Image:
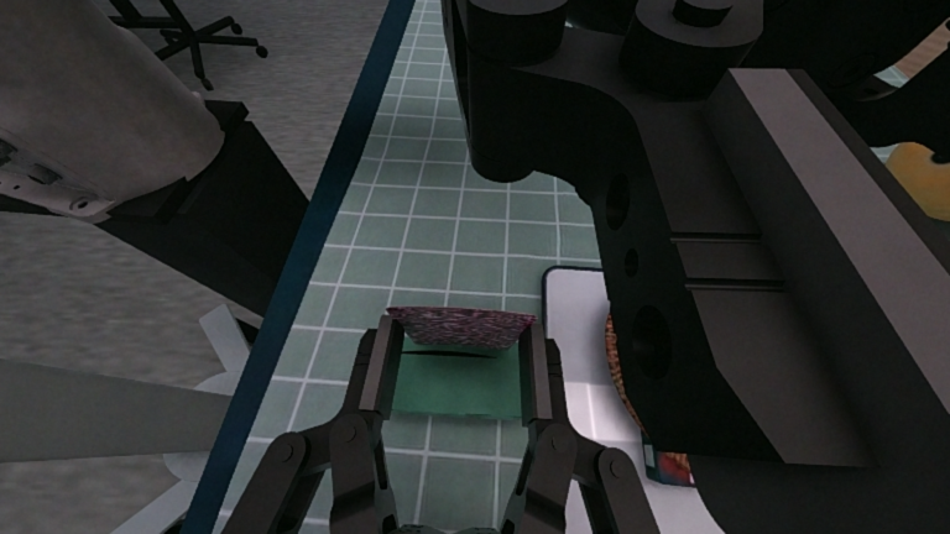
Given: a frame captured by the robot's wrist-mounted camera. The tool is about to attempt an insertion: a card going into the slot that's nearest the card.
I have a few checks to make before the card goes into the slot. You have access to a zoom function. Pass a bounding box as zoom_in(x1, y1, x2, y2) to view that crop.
zoom_in(290, 210, 550, 470)
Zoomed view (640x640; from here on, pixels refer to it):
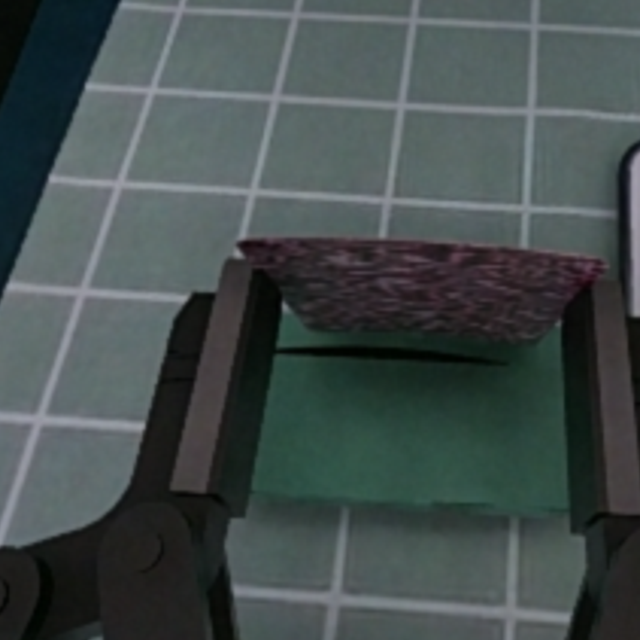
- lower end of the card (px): (423, 336)
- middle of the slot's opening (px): (377, 352)
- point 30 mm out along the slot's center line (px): (363, 320)
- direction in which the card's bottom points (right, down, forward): [-0.04, 0.39, 0.92]
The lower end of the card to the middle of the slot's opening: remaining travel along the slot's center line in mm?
Unclear from nearly end-on: about 0 to 9 mm. A side view would help.
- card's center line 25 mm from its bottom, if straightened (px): (417, 307)
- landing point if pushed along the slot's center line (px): (424, 341)
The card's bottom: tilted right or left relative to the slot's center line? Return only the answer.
left
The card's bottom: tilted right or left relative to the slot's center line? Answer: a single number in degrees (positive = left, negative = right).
+3
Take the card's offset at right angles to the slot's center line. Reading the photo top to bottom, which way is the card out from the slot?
Toward the top
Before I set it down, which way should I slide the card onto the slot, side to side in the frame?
Left
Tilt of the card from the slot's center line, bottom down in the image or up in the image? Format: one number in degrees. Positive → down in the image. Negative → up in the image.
-6
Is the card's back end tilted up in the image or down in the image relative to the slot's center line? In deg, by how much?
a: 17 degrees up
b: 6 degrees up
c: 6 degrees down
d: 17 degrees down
c
